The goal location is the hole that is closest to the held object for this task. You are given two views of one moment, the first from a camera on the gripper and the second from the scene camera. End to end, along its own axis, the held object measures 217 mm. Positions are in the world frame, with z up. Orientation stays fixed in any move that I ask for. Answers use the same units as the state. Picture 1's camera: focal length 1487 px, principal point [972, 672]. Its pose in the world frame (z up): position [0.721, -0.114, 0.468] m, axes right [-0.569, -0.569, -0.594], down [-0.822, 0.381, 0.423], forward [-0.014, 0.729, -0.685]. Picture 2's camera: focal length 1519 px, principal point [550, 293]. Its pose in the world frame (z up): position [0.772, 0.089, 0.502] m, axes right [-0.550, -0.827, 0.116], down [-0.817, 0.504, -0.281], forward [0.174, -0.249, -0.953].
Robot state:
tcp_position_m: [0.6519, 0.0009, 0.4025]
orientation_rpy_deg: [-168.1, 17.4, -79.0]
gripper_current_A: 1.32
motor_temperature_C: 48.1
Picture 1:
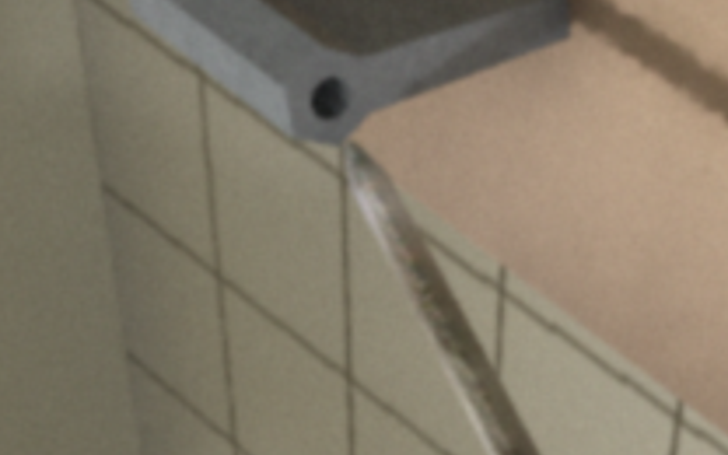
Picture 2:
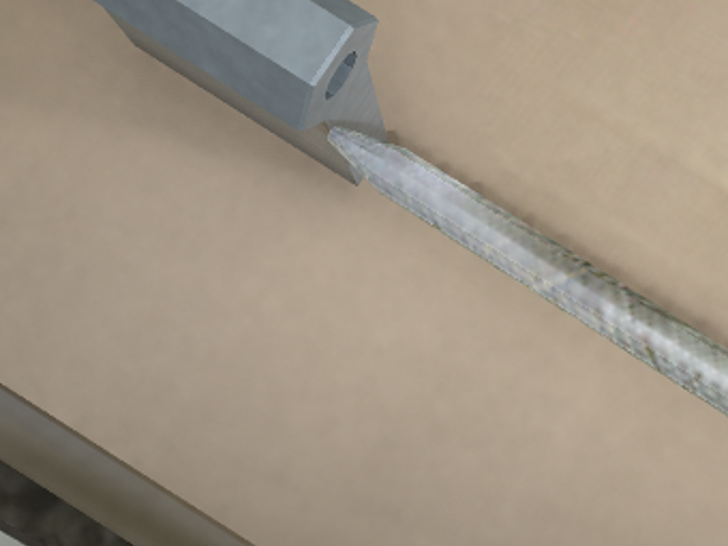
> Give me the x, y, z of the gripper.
[0.6519, 0.0009, 0.4025]
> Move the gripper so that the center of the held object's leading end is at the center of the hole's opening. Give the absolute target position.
[0.6571, -0.0032, 0.4035]
